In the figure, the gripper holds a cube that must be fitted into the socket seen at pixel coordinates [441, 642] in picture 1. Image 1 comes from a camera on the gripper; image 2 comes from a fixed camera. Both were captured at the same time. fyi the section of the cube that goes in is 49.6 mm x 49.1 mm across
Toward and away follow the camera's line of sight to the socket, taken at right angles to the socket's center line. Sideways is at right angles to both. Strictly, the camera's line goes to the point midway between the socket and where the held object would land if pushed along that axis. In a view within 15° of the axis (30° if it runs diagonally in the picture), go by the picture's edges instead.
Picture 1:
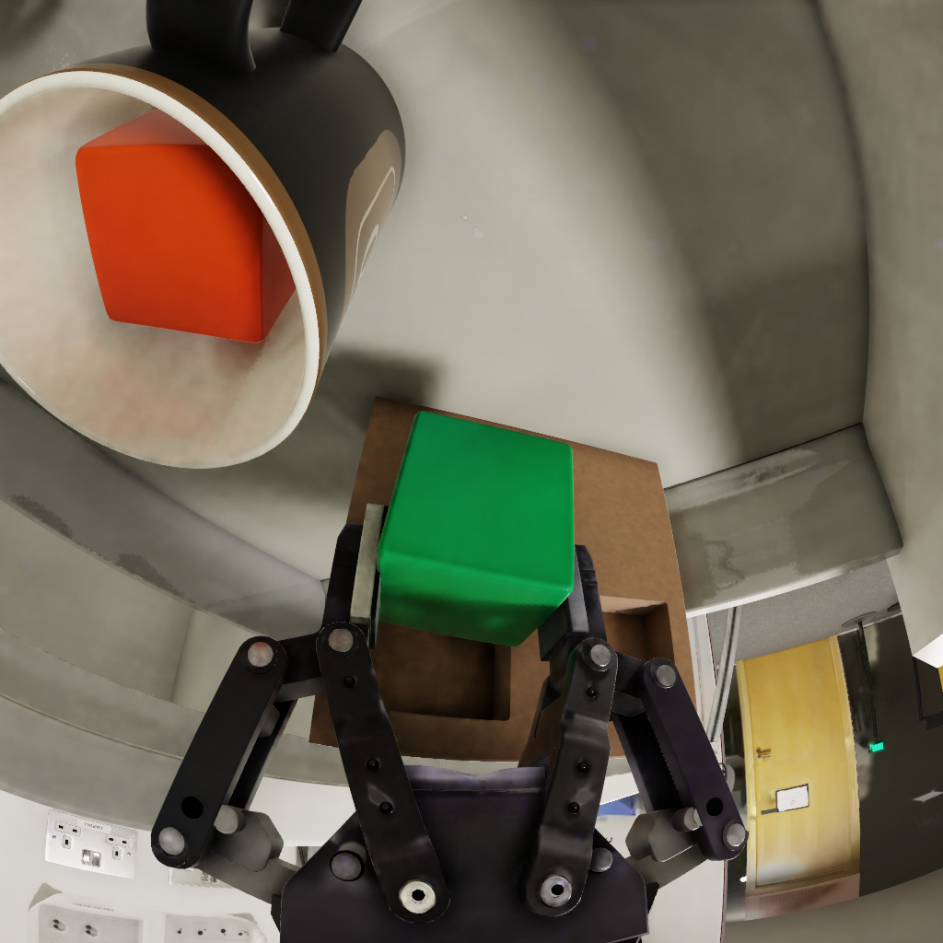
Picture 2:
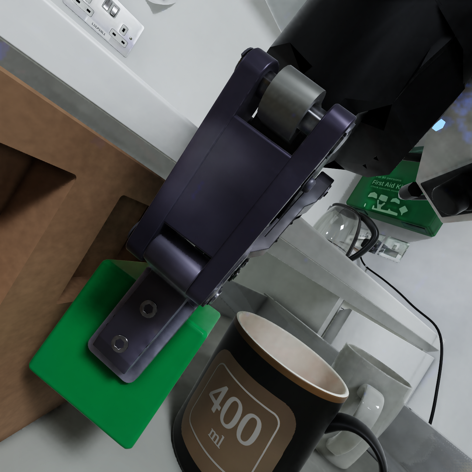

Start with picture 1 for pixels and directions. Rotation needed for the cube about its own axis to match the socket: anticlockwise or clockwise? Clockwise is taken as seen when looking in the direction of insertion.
Anticlockwise

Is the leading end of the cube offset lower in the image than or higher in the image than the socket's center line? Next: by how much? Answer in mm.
Higher, 25.4 mm

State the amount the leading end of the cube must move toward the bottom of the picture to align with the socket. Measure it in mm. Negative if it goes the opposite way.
25.4

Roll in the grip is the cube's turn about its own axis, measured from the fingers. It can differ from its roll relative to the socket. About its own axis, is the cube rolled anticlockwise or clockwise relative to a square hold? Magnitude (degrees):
Clockwise, 7°

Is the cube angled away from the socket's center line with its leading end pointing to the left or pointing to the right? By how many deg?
Right, 6°

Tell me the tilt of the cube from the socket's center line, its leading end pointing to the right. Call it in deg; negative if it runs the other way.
6

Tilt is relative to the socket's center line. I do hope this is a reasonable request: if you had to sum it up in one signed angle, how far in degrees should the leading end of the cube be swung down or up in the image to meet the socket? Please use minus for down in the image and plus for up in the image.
+2°

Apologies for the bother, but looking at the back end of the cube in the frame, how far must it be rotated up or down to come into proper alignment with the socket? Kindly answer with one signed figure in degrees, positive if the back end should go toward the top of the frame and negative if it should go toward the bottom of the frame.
-2°
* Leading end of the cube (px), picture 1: x=458, y=571
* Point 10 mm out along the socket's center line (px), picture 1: x=448, y=635
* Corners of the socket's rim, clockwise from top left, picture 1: x=377, y=562, x=511, y=584, x=509, y=721, x=357, y=706
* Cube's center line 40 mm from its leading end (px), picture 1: x=480, y=510
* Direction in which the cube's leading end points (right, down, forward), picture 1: [-0.18, 0.60, 0.78]
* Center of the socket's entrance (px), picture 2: x=125, y=252
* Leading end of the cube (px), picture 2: x=99, y=303
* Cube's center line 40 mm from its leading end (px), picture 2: x=167, y=355
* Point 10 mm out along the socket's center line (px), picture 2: x=141, y=263
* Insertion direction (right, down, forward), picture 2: [-0.83, -0.52, 0.21]
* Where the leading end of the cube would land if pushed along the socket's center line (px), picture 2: x=92, y=298
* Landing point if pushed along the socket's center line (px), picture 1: x=455, y=575
